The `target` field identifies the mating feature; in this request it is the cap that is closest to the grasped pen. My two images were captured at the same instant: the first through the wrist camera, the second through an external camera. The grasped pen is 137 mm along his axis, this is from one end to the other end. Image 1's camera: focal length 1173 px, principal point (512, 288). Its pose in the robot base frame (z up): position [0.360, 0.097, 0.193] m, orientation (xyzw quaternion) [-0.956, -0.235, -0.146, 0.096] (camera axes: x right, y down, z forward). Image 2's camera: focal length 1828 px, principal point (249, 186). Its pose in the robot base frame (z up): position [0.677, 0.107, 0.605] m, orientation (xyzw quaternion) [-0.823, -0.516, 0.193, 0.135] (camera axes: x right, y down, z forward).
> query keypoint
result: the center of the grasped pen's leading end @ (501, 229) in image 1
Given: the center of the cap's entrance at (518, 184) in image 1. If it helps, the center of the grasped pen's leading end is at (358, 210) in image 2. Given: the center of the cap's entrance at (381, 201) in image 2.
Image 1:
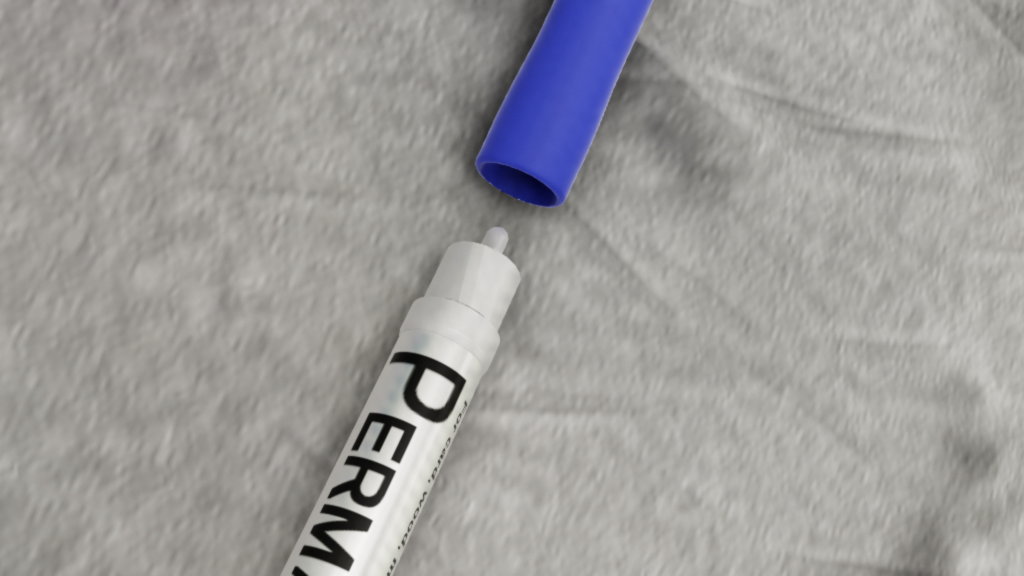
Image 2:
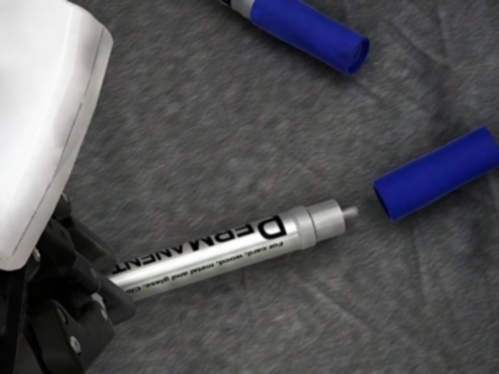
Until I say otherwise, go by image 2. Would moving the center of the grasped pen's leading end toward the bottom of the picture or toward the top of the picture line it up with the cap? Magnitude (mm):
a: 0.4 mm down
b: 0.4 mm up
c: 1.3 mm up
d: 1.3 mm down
d
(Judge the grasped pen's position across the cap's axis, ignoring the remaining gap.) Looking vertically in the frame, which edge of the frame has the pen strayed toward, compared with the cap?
The top edge
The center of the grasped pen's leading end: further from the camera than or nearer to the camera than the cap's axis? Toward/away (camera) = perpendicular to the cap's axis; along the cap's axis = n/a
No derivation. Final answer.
Nearer
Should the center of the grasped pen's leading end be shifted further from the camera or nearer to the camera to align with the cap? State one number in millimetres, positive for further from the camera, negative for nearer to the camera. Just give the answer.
2.5
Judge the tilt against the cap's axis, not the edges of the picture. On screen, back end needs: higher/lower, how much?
Lower, 9°
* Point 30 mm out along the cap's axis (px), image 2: (307, 239)
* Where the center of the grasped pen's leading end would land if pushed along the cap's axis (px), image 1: (523, 181)
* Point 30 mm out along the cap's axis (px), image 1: (444, 343)
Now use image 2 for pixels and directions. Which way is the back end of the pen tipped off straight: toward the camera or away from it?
The back end is tipped toward the camera.
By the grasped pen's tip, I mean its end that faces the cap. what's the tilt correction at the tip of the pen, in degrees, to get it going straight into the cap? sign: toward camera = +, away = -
+12°
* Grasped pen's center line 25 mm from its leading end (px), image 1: (441, 354)
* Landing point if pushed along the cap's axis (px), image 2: (380, 198)
